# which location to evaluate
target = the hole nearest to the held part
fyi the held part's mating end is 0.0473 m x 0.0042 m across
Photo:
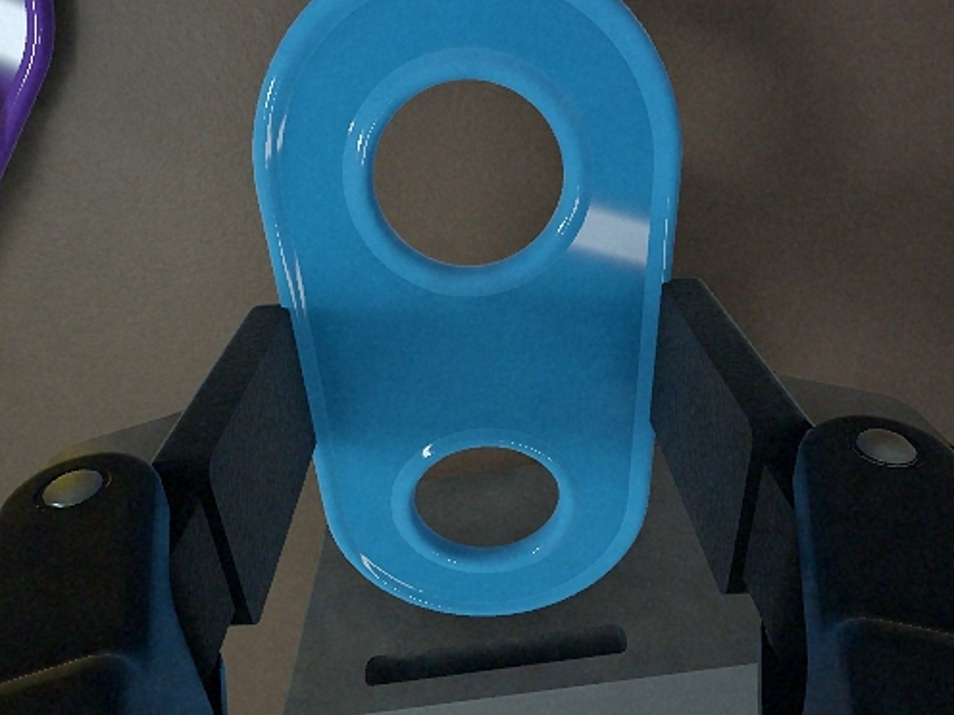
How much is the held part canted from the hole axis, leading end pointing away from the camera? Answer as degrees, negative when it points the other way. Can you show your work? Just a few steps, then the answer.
If it were straight, the held part would be seen about 40° from end-on
It's seen about 39° from end-on
Its back end leans 40 - 39 = 1° nearer to the camera, so its leading end points further from the camera
Final answer: 1
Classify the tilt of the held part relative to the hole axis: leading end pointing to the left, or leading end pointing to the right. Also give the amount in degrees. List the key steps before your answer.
Leading end at (493, 609)
50 mm back along its center line: (478, 373)
If it were straight, that would be at (440, 375)
The difference has a component of 37.3 px to the right
At about 6.96 px/mm, that's 37.3 / 6.96 = 5.4 mm
Its back end leans asin(5.4 / 50) = 6° that way, so its leading end points to the left
Final answer: Left, 6 degrees
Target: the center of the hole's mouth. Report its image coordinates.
(494, 654)
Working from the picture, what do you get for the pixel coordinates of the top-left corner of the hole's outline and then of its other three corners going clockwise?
(366, 657), (622, 622), (629, 652), (362, 687)
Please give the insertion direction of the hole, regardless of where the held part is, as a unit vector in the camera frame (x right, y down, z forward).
[0.16, 0.86, 0.49]
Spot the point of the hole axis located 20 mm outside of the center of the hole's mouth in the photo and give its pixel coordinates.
(476, 580)
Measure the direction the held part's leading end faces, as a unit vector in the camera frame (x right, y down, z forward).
[0.05, 0.86, 0.50]
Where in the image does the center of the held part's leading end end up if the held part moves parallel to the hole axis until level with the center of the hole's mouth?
(502, 649)
